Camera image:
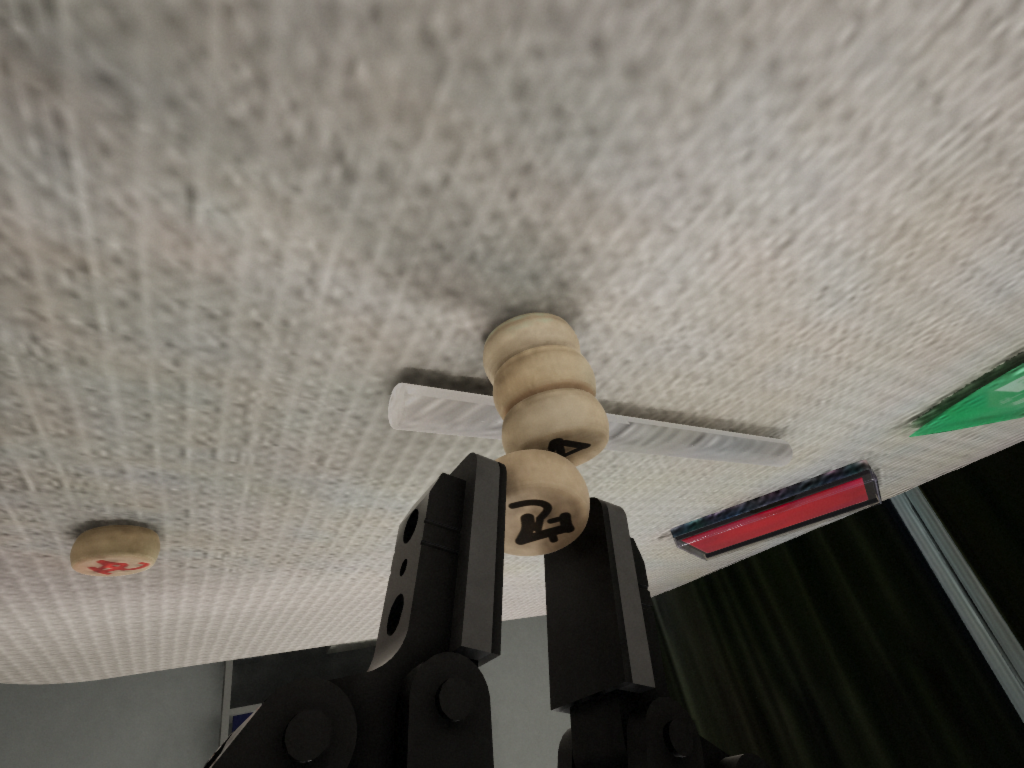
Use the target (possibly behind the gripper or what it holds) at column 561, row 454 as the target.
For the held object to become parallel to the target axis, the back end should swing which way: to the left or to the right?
Right
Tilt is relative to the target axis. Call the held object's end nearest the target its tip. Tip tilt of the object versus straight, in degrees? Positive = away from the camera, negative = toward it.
+22°
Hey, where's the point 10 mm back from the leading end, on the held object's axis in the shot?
[532, 520]
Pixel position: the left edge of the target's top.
[511, 466]
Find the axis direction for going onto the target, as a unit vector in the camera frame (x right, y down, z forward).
[-0.20, -0.83, 0.52]
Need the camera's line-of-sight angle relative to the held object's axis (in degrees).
48°
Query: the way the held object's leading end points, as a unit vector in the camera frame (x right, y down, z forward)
[-0.07, -0.59, 0.80]
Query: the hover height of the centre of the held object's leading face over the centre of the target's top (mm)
5.5 mm
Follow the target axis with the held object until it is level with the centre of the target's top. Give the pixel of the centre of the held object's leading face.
[522, 462]
